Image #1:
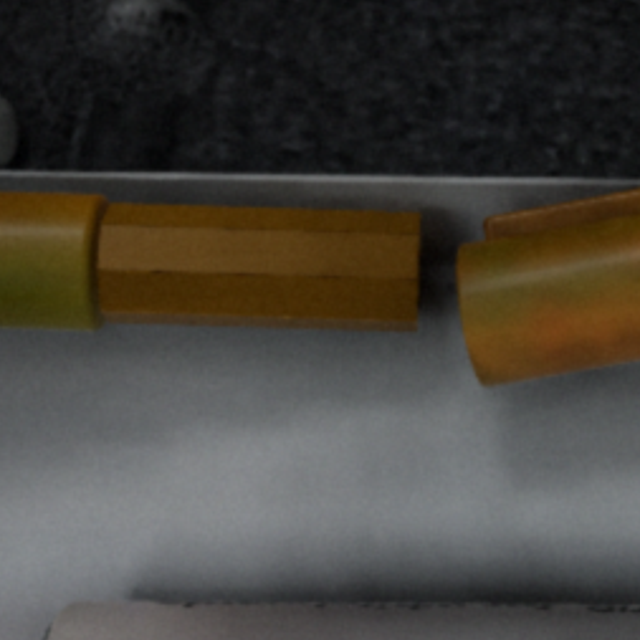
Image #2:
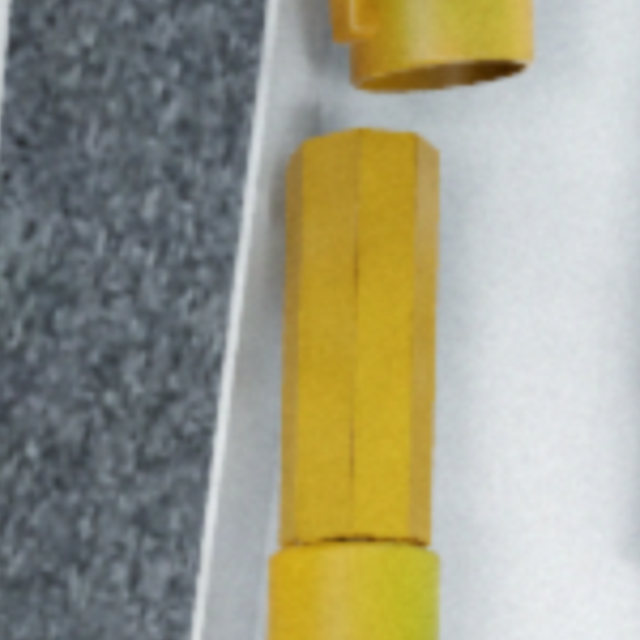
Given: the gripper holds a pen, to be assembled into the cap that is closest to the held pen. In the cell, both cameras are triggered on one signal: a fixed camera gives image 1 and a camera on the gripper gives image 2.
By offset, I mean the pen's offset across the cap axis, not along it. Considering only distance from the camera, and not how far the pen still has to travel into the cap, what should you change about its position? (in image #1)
Move it closer to the camera
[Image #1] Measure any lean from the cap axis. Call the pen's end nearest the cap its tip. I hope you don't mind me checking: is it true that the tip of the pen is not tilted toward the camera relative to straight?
Yes
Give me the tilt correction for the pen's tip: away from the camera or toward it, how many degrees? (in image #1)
Toward the camera, 10°
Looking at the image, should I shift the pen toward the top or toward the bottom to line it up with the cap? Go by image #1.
Shift it toward the bottom of the image.
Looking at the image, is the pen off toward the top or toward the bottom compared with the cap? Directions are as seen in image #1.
It's off toward the top of the image.
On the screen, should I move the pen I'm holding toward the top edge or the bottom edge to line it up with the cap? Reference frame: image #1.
bottom
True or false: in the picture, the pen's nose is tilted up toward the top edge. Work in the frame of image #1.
False
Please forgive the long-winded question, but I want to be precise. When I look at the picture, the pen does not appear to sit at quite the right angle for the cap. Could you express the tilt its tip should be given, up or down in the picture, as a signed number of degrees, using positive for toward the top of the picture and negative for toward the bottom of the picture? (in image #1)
+11°
